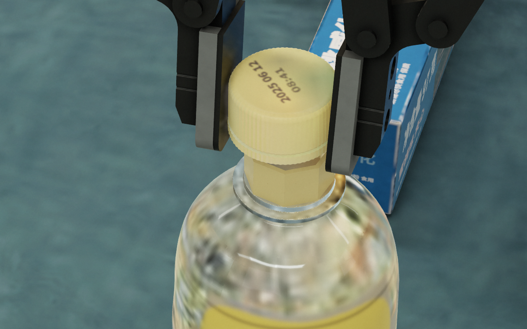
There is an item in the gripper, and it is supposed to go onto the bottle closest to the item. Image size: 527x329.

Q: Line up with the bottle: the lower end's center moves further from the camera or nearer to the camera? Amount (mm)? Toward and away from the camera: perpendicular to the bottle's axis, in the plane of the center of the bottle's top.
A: 1.4 mm further
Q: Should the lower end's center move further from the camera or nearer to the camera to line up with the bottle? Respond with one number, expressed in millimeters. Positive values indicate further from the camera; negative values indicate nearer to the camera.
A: 1.4
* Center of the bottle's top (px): x=290, y=142
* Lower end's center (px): x=283, y=126
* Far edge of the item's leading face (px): x=284, y=89
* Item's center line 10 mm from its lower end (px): x=283, y=99
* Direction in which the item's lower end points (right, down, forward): [0.00, 0.72, 0.69]
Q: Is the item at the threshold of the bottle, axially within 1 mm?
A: No
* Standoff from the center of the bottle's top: 7.2 mm
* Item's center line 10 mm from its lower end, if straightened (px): x=284, y=99
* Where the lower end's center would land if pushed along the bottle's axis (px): x=283, y=145
